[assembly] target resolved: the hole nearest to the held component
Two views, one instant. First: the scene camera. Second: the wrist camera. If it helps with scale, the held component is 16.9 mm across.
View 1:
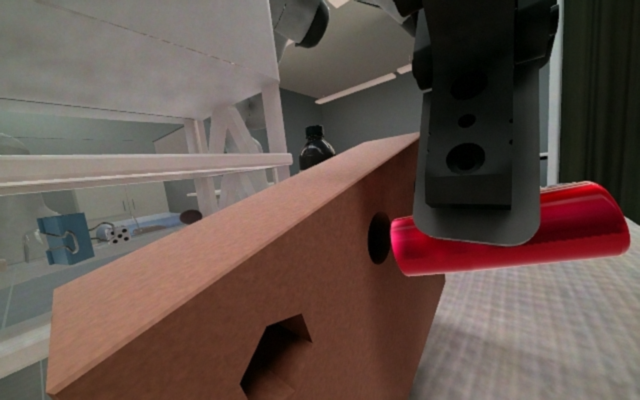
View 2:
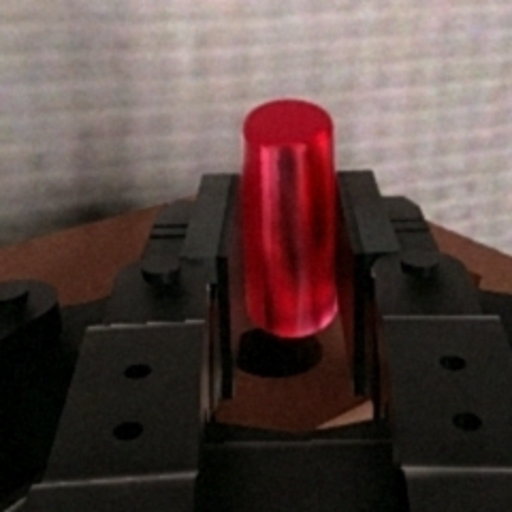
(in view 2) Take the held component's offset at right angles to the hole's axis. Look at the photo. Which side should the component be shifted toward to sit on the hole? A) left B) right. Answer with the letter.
A
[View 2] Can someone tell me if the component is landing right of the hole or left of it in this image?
It's landing right of it.
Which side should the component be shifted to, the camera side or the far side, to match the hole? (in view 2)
The camera side, 2.2 mm.
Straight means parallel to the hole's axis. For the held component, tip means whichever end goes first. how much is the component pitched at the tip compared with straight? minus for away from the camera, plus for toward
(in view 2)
-16°
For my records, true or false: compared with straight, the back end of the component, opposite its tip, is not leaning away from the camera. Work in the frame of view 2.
True
